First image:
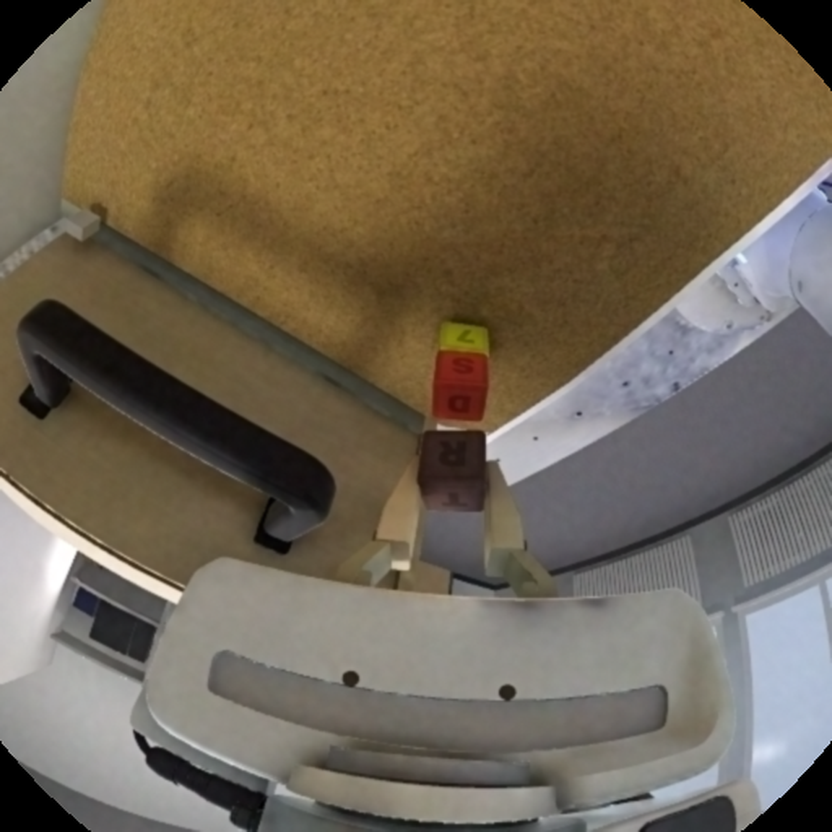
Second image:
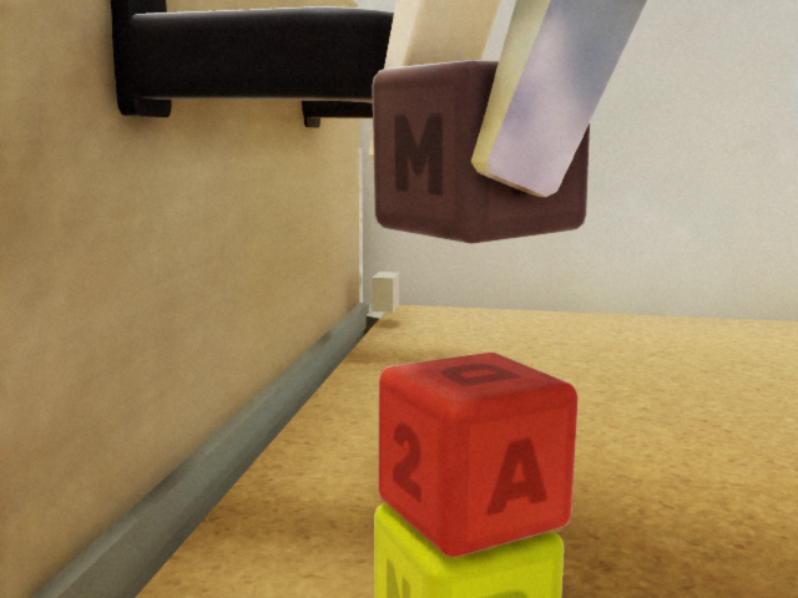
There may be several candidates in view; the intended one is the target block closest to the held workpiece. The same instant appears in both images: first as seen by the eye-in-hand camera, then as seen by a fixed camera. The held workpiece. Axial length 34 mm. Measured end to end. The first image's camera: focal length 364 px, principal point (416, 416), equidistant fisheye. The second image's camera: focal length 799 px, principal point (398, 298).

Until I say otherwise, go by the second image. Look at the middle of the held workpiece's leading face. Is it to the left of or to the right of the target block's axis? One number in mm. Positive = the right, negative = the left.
-0.3
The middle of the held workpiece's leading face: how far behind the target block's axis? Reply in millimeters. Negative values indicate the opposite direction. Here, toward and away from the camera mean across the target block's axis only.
0.1
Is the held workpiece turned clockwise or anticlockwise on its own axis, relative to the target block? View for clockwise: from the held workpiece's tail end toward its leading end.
Anticlockwise
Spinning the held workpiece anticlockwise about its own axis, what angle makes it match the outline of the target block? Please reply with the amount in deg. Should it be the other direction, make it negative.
-7
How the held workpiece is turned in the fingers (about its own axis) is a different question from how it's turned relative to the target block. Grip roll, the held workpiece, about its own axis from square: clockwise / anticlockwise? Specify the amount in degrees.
Anticlockwise, 6°
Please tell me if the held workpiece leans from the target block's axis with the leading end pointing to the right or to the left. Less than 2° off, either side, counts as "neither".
neither
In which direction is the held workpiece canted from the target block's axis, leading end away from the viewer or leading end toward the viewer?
Away
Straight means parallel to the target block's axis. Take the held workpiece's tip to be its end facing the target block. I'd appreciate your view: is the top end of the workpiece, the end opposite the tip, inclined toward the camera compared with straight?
Yes
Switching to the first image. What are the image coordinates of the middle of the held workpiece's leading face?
(455, 445)
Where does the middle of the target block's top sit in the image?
(459, 404)
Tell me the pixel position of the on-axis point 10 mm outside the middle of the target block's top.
(458, 416)
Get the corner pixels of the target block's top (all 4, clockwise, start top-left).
(434, 383), (487, 388), (481, 423), (432, 419)
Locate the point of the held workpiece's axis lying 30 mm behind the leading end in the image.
(452, 492)
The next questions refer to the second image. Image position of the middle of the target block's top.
(475, 373)
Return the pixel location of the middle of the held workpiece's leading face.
(478, 230)
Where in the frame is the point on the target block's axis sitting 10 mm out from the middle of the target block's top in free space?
(476, 330)
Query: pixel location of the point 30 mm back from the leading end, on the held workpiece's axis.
(479, 87)
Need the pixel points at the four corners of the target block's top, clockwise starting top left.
(379, 364), (493, 349), (578, 383), (452, 405)
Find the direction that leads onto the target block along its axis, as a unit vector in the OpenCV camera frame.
[-0.01, 0.98, 0.20]
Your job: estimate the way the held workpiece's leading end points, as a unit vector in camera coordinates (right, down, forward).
[0.01, 0.97, 0.22]
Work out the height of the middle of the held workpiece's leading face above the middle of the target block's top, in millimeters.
32.5 mm
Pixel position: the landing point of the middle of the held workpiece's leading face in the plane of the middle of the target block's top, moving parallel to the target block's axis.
(474, 373)
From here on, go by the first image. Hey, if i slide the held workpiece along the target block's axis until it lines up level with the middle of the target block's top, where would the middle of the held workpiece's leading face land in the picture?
(458, 404)
